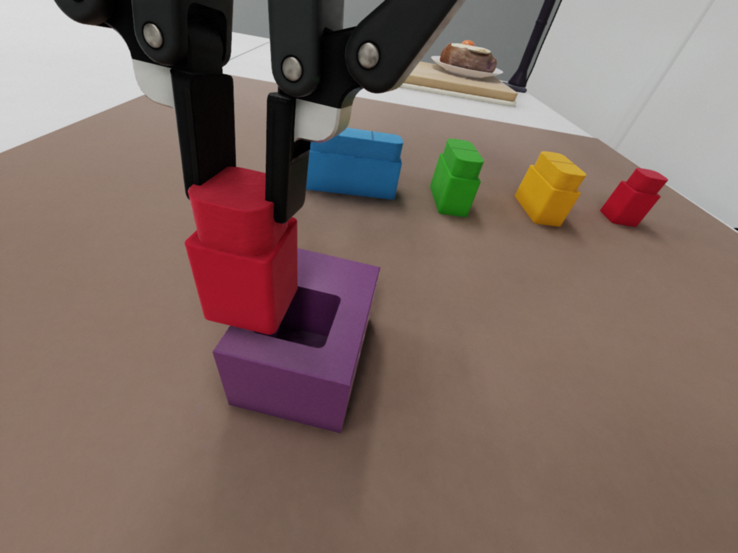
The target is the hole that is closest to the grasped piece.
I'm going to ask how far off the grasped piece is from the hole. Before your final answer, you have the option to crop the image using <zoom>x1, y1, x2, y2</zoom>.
<zoom>90, 130, 360, 400</zoom>
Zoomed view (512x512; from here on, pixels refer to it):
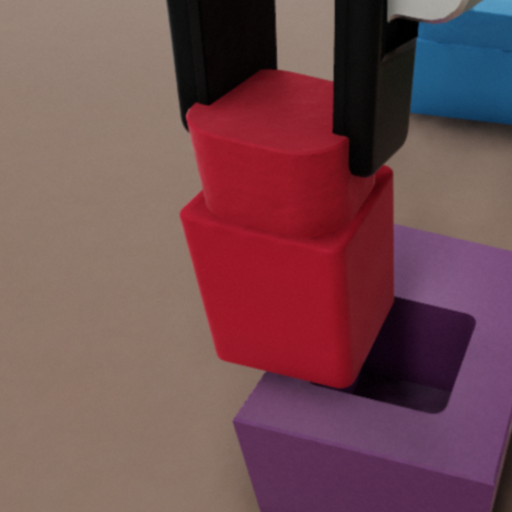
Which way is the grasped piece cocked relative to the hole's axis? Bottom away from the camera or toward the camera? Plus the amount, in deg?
1° away
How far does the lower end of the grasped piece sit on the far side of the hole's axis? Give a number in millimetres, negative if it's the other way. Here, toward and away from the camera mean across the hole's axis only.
+7.5
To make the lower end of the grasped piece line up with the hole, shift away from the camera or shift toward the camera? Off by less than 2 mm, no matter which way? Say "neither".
toward
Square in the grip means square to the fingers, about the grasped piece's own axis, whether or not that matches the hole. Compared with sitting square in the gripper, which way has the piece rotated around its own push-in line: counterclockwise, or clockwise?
It has rotated counterclockwise, by 2 degrees.
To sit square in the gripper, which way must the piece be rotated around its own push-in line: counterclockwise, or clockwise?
It must be rotated clockwise, by 2 degrees.
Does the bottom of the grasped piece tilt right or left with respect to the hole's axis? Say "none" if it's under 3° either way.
none
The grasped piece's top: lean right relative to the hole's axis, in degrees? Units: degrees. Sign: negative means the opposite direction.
+1
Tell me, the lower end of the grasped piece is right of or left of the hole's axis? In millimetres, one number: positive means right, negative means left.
-18.8
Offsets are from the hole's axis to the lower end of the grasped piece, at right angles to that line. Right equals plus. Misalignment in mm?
-18.8 mm
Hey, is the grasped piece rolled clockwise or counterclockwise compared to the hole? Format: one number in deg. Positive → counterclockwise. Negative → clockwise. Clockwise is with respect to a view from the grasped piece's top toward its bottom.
+1
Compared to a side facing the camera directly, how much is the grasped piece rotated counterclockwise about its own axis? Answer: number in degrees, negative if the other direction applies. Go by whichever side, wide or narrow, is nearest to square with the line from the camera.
-29
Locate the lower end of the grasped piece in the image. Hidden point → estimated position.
(311, 325)
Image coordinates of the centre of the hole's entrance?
(397, 346)
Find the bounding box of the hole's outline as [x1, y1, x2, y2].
[302, 288, 478, 416]
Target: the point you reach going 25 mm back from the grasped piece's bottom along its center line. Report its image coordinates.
(301, 242)
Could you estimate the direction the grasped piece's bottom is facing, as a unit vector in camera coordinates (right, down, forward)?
[-0.16, 0.73, 0.66]
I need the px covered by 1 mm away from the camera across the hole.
3.2
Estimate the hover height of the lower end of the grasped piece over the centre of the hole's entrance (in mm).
1.7
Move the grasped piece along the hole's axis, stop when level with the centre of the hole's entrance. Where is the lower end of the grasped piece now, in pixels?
(312, 330)
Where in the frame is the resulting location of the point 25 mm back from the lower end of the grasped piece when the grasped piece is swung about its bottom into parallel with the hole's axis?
(300, 241)
